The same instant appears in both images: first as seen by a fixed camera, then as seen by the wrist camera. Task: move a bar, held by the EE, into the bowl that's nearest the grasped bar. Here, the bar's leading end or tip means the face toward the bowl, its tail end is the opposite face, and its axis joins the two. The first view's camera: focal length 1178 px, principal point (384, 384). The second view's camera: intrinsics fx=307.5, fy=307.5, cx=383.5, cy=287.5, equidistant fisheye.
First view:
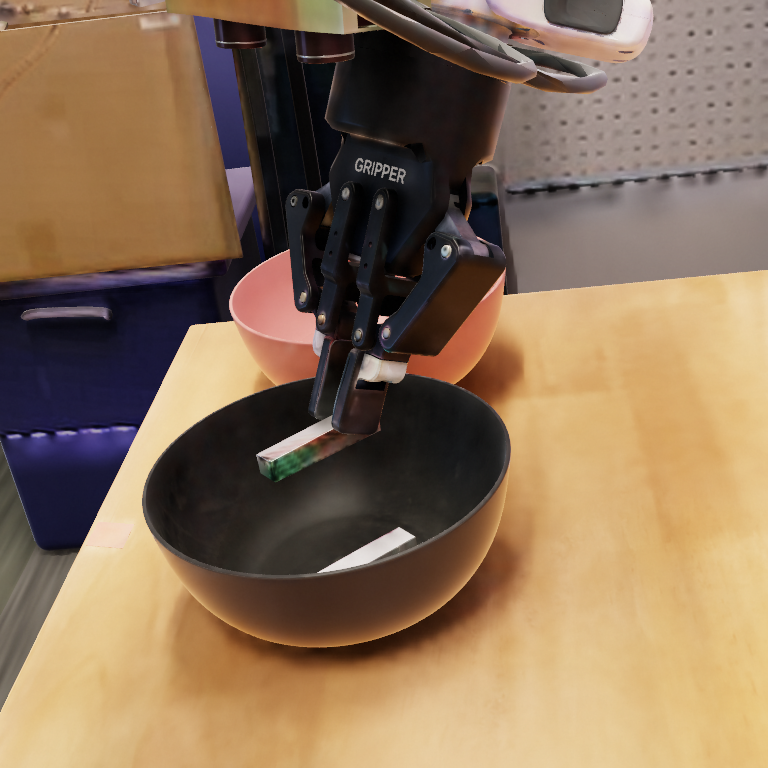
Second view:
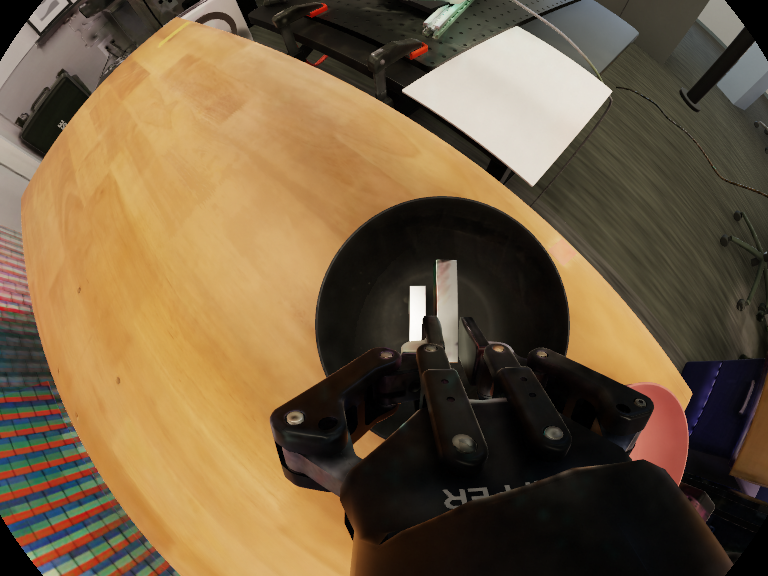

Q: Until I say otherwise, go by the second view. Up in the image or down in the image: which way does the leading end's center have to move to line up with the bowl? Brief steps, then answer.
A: Leading end at (443, 312), bowl at (451, 320)
Gap along the axis ≈ 9.5 mm
Pushed straight in, it lands at (441, 313)
Its miss has a component of 6.9 px up in the image
Scale that way ≈ 1.61 px/mm
Offset = 6.9 / 1.61 = 4.3 mm
Answer: Down

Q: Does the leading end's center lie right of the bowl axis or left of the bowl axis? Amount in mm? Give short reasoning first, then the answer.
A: Leading end at (443, 312), bowl at (451, 320)
Gap along the axis ≈ 9.5 mm
Pushed straight in, it lands at (441, 313)
Its miss has a component of 9.2 px left
Scale that way ≈ 1.59 px/mm
Offset = 9.2 / 1.59 = 5.8 mm
Answer: 5.8 mm left

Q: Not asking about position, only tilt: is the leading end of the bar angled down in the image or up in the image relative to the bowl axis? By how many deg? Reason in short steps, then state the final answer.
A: Leading end at (443, 312)
10 mm back along its center line: (447, 310)
If it were straight, that would be at (446, 310)
The difference has a component of 0.3 px down in the image
At about 1.78 px/mm, that's 0.3 / 1.78 = 0.2 mm
Its tail end leans asin(0.2 / 10) = 1° that way, so its leading end points up in the image
Answer: 1 degree up

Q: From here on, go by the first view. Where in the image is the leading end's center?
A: (321, 451)

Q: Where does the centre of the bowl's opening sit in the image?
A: (325, 460)

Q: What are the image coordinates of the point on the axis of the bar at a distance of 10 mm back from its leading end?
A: (318, 432)

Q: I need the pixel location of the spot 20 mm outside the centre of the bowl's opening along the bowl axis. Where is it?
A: (318, 423)

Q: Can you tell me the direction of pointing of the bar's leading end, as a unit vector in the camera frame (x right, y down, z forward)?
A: [0.15, 0.88, 0.44]

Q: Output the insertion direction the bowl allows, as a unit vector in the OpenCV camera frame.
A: [0.14, 0.87, 0.48]

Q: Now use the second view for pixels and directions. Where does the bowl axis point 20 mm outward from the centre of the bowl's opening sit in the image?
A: (456, 317)

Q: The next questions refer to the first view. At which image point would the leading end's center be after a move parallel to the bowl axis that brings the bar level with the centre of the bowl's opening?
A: (325, 469)

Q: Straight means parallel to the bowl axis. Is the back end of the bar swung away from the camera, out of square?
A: Yes

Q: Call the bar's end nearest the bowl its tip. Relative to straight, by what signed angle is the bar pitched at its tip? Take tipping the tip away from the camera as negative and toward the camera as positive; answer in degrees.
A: +2°

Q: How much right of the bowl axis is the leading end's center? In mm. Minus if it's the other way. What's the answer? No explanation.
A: -0.8

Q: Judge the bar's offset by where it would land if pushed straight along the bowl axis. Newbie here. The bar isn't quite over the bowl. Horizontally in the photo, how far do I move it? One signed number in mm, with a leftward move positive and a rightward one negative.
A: -0.8 mm
